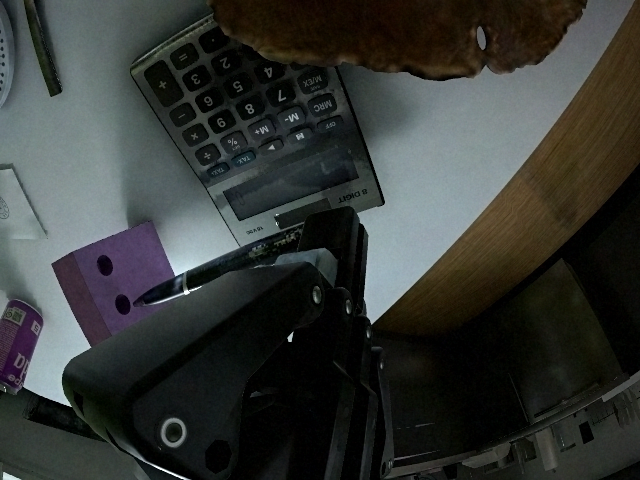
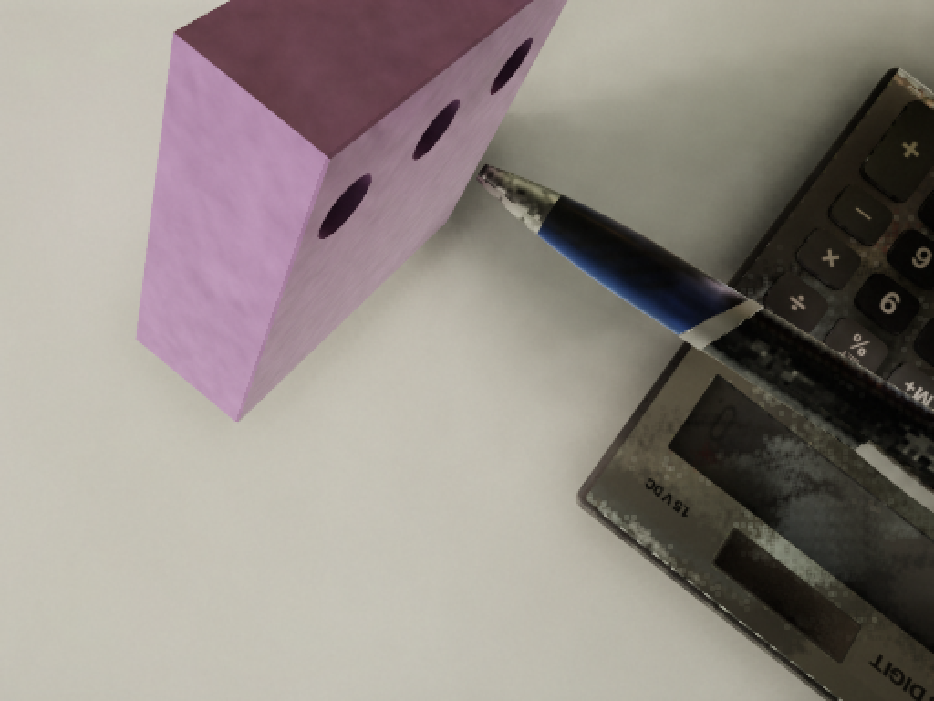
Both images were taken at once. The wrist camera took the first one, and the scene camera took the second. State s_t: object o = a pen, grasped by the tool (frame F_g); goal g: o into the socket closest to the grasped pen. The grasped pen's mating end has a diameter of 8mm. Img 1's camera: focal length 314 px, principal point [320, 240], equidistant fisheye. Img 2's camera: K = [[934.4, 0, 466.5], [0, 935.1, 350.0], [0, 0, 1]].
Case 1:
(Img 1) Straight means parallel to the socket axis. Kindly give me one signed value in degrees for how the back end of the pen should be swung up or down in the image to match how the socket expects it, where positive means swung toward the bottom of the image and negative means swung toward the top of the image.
+3°
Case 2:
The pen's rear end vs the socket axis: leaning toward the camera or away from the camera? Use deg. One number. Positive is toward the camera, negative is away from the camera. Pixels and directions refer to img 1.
6
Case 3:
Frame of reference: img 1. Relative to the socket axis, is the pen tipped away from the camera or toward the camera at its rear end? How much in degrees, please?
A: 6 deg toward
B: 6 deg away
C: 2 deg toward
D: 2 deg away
A
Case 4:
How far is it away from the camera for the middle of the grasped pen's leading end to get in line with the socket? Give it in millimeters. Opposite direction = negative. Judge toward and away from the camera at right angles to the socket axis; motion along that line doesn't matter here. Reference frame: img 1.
0.2
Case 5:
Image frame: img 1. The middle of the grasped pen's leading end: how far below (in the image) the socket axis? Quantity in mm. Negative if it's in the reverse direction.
2.0
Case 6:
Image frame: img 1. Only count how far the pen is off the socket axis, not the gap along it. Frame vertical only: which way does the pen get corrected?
Toward the top
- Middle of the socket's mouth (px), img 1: [123, 304]
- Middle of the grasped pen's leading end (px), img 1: [134, 304]
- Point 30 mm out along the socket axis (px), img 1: [154, 295]
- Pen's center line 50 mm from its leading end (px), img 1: [188, 282]
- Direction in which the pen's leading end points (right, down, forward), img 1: [-0.90, 0.34, 0.28]
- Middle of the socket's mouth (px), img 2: [436, 130]
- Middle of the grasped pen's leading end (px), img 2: [481, 171]
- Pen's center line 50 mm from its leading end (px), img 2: [722, 323]
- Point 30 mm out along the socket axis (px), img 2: [566, 233]
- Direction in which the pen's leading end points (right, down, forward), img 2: [-0.84, -0.54, 0.07]
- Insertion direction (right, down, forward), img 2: [-0.77, -0.63, 0.05]
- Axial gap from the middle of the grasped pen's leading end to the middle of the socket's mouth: 11.4 mm
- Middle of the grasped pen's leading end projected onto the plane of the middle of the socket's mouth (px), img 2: [431, 132]
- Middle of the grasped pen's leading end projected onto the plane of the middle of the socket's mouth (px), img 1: [123, 307]
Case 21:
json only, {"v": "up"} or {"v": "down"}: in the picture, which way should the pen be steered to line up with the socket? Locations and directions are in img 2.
{"v": "up"}
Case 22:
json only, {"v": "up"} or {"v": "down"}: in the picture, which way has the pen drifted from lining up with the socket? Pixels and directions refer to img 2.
{"v": "down"}
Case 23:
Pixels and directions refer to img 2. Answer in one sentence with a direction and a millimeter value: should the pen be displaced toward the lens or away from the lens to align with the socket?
It should be displaced 1.8 mm away from the lens.
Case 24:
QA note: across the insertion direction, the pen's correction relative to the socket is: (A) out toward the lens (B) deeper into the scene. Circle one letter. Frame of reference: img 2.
B
